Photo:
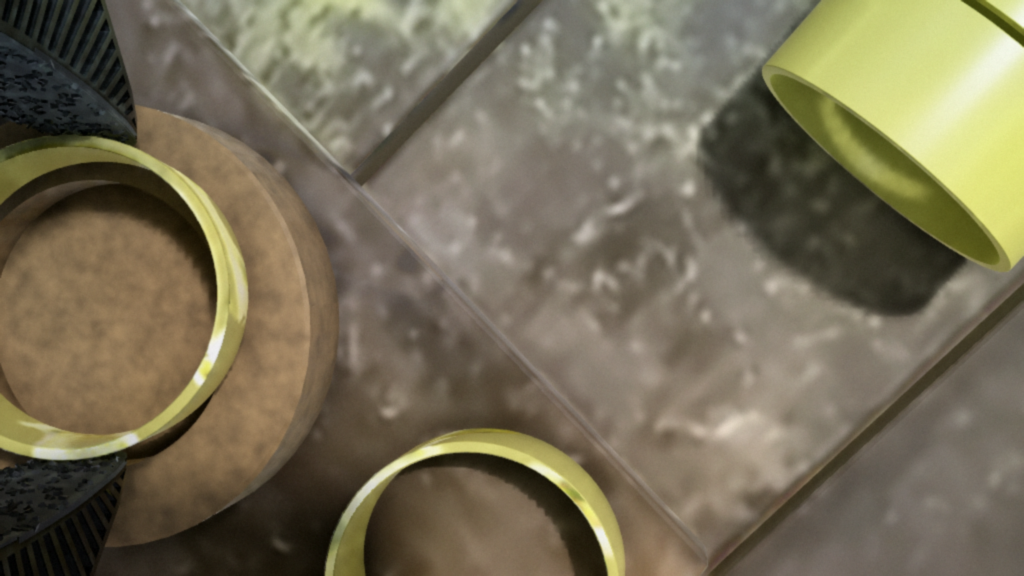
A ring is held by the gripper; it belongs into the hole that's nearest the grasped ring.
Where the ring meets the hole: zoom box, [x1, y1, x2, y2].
[0, 36, 540, 576]
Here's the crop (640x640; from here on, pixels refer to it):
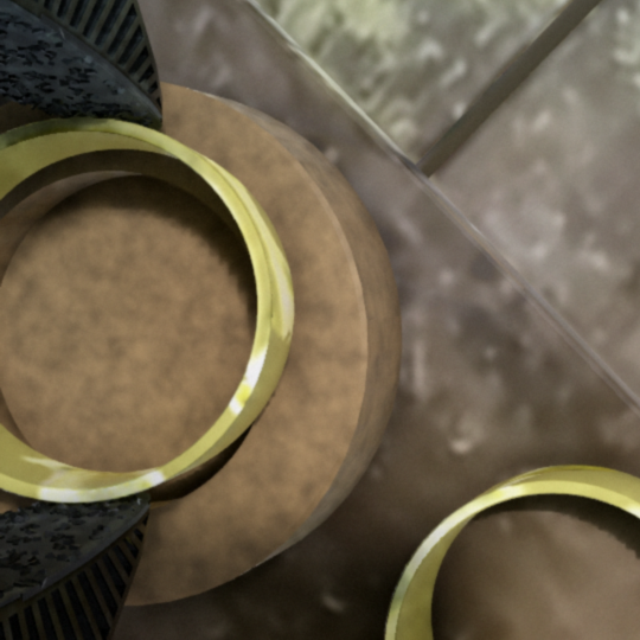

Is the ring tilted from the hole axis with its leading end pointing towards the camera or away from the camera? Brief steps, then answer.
If it were straight, the ring would be seen about 28° from end-on
It's seen about 15° from end-on
Its back end leans 28 - 15 = 13° towards the camera, so its leading end points away from the camera
Answer: away

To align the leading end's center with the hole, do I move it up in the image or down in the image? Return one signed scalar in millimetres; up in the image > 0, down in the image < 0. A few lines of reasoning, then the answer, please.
Leading end at (121, 310), hole at (110, 343)
Gap along the axis ≈ 6.4 mm
Pushed straight in, it lands at (142, 308)
Its miss has a component of 31.0 px up in the image
Scale that way ≈ 6.53 px/mm
Offset = 31.0 / 6.53 = 4.7 mm
Answer: -4.7

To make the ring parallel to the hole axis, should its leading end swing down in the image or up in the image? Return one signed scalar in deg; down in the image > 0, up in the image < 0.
-2

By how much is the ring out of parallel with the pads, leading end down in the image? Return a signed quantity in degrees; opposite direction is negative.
0

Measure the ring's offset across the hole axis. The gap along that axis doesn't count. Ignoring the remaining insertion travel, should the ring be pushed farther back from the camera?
Yes.

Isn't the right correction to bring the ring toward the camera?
No

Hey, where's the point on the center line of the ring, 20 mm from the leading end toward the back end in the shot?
(79, 308)

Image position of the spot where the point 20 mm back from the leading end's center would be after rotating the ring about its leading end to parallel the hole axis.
(47, 315)

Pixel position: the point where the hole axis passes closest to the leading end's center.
(88, 345)
